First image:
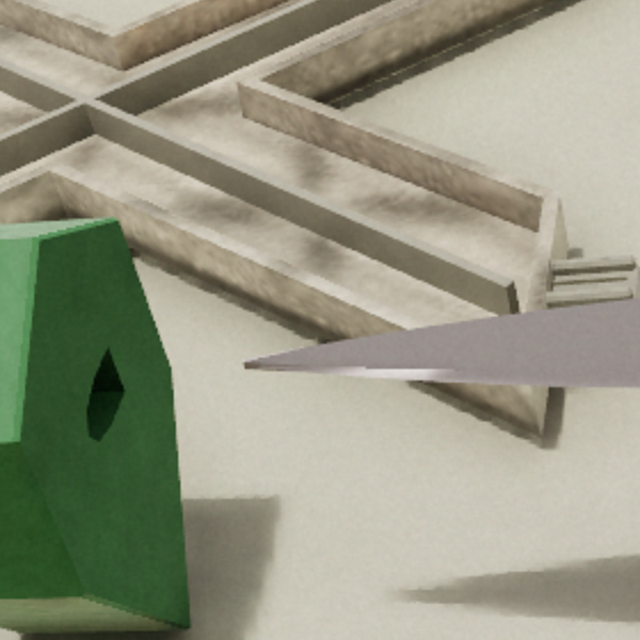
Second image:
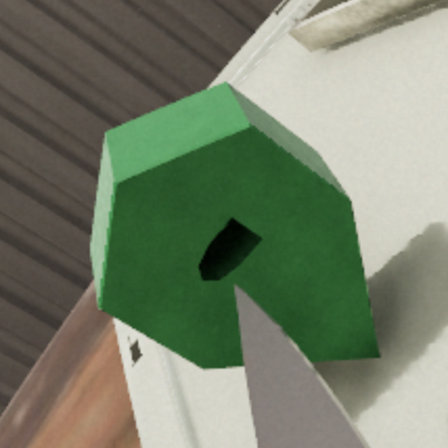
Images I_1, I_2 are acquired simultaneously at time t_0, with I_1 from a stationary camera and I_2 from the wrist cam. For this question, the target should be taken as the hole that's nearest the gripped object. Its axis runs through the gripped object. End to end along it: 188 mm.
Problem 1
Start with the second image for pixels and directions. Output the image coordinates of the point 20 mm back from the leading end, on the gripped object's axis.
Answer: x=267, y=366
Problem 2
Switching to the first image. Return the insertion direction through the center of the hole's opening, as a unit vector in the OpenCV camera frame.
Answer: [-0.97, 0.02, 0.22]
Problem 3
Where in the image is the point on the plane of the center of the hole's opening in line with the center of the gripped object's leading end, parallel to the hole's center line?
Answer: x=99, y=372
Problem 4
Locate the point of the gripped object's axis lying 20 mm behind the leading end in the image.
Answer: x=439, y=355
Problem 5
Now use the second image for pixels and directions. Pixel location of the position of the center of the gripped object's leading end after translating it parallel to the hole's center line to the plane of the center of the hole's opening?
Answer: x=218, y=237
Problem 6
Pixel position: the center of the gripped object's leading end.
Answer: x=237, y=286
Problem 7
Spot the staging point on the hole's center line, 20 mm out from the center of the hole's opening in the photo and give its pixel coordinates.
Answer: x=250, y=321
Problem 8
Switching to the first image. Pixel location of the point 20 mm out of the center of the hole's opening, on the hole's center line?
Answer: x=291, y=393
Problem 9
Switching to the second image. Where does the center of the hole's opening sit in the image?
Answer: x=224, y=254
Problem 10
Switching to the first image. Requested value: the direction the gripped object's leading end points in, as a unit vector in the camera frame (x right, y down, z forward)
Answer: [-0.97, 0.02, 0.23]
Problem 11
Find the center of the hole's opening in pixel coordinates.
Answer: x=102, y=402
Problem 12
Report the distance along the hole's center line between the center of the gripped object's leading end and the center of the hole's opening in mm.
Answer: 15.4 mm
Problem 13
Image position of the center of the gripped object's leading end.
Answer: x=244, y=365
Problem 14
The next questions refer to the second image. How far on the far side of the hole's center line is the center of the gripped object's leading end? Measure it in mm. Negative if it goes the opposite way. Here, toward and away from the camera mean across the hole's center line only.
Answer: -3.1
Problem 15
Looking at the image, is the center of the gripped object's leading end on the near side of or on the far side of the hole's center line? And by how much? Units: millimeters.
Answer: 3.1 mm to the near side
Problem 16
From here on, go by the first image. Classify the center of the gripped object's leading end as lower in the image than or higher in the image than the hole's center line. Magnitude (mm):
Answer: 3.0 mm higher
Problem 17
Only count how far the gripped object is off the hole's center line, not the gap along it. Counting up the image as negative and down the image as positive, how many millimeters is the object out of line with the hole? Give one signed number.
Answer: -3.0 mm
